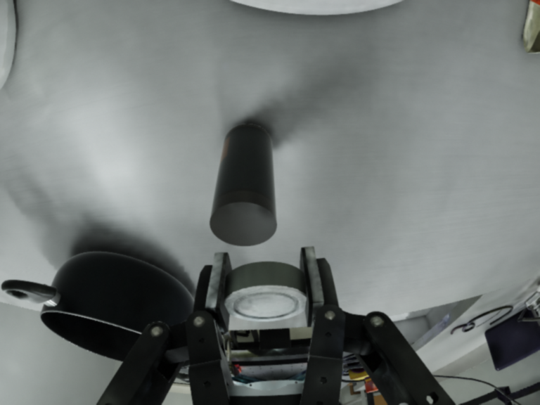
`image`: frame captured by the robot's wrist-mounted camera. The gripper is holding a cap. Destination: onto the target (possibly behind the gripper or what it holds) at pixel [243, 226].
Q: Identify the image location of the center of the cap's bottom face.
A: (265, 283)
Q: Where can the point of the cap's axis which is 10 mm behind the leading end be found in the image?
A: (266, 301)
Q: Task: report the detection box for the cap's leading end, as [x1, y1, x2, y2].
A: [224, 261, 305, 300]
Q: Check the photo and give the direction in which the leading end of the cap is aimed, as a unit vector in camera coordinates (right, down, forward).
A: [-0.05, -0.71, 0.70]
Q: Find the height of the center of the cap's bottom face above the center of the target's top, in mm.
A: 40.3
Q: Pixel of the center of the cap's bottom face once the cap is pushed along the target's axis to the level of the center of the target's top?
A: (264, 222)
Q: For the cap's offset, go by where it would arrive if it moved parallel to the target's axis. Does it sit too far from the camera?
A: No.
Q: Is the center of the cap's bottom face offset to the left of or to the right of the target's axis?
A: right
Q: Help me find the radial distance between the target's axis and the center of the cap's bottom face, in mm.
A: 12.7
